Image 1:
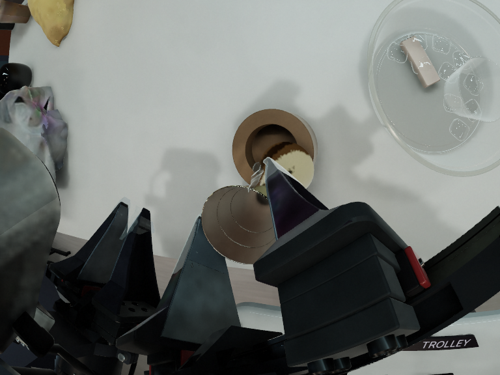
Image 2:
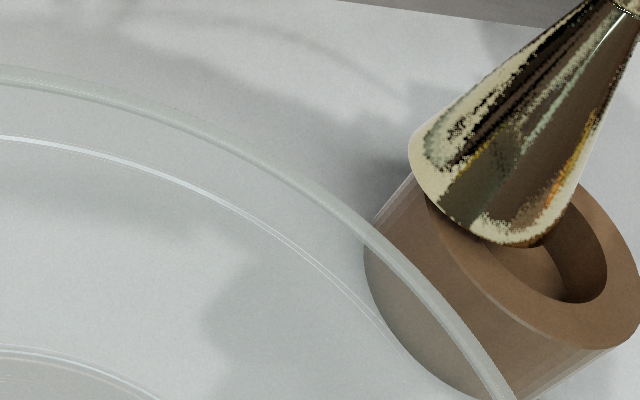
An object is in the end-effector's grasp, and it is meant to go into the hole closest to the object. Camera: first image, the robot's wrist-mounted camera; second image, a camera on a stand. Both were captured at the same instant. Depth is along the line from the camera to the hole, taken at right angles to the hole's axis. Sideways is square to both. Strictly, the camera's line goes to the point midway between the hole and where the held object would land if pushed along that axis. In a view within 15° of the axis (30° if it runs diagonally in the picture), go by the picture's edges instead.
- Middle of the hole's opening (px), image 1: (271, 151)
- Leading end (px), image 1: (286, 169)
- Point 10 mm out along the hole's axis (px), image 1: (268, 152)
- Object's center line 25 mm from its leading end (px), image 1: (280, 176)
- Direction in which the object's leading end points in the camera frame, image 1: [0.31, -0.30, 0.90]
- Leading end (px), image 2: (483, 181)
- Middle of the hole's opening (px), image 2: (537, 228)
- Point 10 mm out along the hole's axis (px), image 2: (558, 209)
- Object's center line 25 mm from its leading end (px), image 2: (530, 122)
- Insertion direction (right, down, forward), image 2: [-0.44, 0.61, 0.66]
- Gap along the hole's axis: 2.9 mm
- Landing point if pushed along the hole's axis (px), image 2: (478, 187)
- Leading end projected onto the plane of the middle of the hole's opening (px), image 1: (286, 168)
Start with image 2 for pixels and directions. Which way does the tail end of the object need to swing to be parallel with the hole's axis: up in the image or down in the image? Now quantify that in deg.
4 deg down
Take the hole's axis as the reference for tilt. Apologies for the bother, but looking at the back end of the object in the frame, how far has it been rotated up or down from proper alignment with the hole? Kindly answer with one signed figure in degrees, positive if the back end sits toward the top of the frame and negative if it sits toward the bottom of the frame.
+4°
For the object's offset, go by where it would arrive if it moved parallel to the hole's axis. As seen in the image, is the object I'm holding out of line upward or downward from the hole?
upward
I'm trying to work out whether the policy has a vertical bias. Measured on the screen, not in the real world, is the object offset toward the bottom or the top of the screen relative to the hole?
Top
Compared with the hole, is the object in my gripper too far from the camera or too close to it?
It's too close to the camera.
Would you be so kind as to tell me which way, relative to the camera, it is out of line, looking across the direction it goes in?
Toward the camera
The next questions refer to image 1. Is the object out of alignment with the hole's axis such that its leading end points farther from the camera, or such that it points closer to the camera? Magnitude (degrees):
0 deg
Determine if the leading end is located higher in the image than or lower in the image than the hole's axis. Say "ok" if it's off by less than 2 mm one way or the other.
Lower
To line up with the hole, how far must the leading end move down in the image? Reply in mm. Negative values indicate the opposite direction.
-21.5
